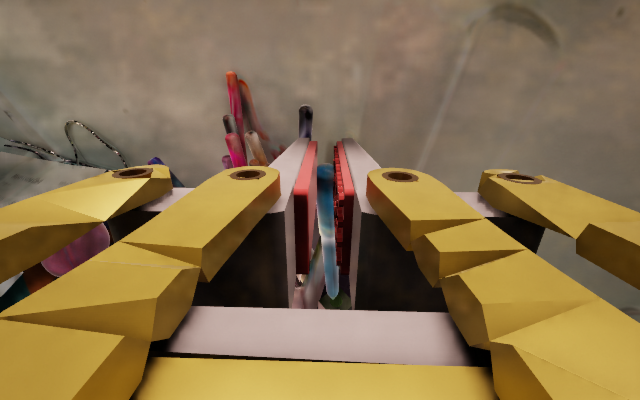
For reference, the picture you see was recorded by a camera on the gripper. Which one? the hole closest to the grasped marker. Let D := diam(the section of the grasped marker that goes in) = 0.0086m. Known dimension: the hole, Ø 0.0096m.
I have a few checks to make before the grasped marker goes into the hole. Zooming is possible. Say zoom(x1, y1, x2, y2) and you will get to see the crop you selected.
zoom(270, 260, 370, 360)
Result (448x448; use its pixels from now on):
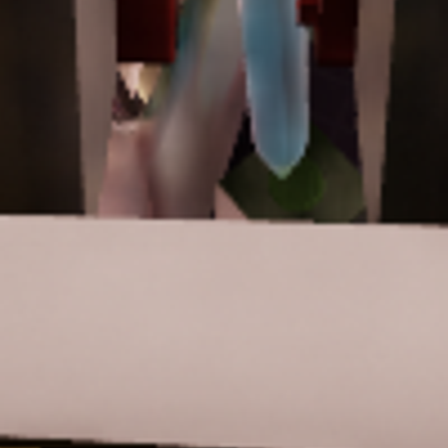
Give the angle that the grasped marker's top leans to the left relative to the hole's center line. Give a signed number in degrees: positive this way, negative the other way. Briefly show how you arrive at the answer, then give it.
Bottom at (282, 173)
50 mm back along its center line: (274, 30)
If it were straight, that would be at (298, 25)
The difference has a component of 23.0 px to the left
At about 7.38 px/mm, that's 23.0 / 7.38 = 3.1 mm
Its top leans asin(3.1 / 50) = 4° that way, so its bottom points to the right
Final answer: 4
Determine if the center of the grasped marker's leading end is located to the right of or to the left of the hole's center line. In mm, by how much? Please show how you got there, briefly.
Bottom at (282, 173), hole at (296, 183)
Gap along the axis ≈ 5.1 mm
Pushed straight in, it lands at (281, 185)
Its miss has a component of 14.7 px to the left
Scale that way ≈ 5.92 px/mm
Offset = 14.7 / 5.92 = 2.5 mm
Final answer: 2.5 mm left
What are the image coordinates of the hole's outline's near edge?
(292, 212)
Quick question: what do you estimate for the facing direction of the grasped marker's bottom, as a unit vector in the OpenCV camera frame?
[0.06, 0.66, 0.75]
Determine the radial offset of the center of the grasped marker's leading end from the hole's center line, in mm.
2.6
